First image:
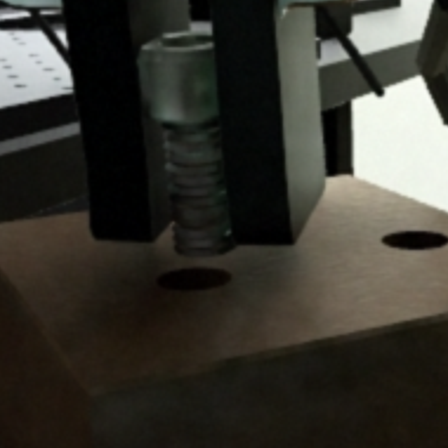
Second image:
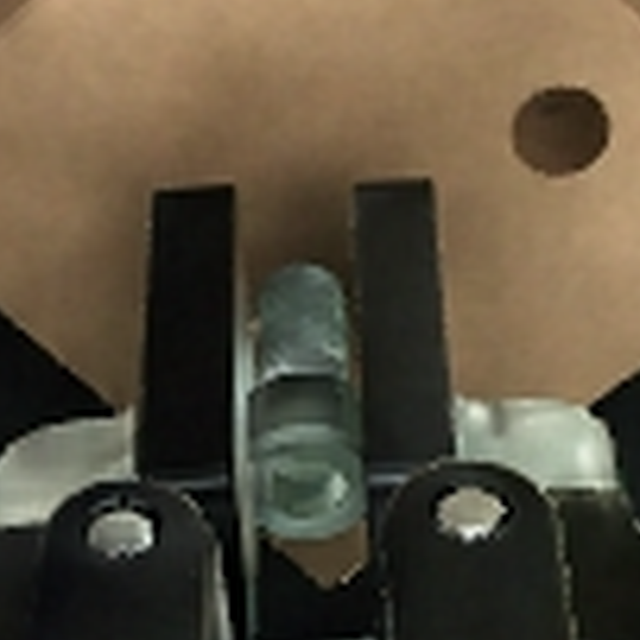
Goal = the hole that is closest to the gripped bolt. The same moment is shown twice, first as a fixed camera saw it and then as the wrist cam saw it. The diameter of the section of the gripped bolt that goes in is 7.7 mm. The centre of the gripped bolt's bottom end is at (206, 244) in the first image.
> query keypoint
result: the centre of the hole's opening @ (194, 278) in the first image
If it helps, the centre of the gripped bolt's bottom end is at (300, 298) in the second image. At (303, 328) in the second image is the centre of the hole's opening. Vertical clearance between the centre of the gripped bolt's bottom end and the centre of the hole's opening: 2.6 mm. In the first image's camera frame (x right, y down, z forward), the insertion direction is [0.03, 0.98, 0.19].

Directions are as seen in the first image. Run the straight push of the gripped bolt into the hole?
No. Swing the gripped bolt's tail end 2 degrees right and 6 degrees to the far side, pivoting on its leading end. Shift the gripped bolt 0.0016 m left and 0.0046 m to the near side. Then push it straight in.
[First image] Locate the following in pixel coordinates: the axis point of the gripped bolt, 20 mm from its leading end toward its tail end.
(191, 82)
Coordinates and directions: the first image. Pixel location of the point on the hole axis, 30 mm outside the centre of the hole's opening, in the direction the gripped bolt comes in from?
(180, 18)
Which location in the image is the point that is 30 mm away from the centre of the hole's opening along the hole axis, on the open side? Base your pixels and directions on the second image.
(308, 532)
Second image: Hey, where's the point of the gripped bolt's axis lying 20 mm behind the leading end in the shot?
(305, 450)
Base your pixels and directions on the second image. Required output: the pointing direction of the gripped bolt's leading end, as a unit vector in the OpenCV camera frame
[-0.02, -0.65, 0.76]
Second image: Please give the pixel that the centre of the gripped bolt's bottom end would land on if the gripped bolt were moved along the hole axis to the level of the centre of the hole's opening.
(300, 282)
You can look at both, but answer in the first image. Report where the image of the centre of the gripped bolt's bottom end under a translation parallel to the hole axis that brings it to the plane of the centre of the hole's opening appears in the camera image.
(207, 266)
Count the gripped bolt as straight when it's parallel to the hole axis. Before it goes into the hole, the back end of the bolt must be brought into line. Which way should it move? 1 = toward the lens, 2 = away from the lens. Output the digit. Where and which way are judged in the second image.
1
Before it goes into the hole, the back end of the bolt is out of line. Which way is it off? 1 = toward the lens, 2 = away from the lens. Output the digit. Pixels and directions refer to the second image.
2
